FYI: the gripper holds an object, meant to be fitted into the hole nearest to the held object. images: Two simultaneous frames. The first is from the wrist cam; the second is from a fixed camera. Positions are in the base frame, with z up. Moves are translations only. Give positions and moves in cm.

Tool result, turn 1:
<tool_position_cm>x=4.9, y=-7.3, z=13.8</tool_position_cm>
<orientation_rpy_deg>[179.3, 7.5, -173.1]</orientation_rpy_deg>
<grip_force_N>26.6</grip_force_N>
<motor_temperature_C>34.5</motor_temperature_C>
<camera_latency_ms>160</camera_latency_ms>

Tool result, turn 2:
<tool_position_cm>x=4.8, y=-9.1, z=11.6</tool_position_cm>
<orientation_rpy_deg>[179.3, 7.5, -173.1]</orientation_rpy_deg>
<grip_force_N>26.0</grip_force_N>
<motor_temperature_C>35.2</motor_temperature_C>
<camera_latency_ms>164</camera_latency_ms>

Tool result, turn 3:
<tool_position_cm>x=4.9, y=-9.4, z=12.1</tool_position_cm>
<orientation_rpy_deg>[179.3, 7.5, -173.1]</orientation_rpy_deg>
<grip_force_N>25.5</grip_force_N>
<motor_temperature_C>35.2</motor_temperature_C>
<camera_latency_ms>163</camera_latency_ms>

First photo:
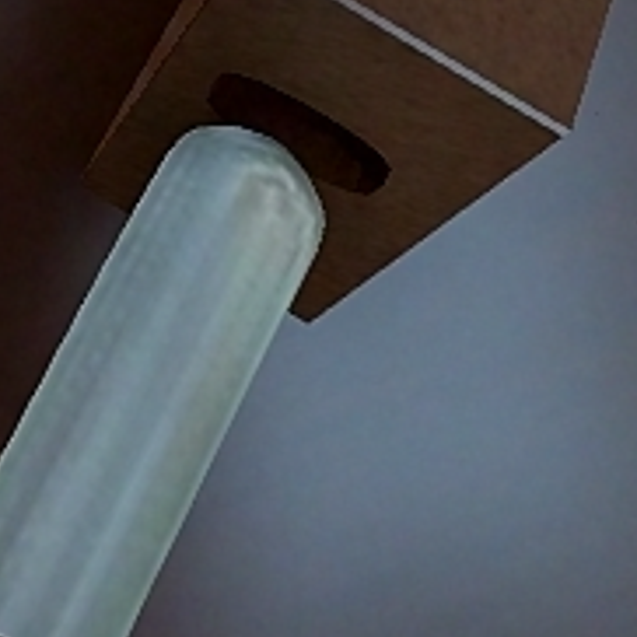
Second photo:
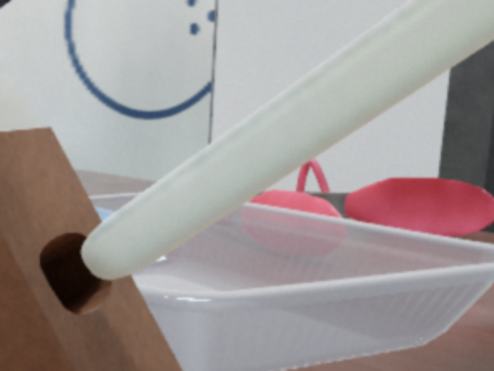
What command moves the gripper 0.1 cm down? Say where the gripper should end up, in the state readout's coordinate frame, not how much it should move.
x=4.9, y=-9.4, z=12.0

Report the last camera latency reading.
163 ms
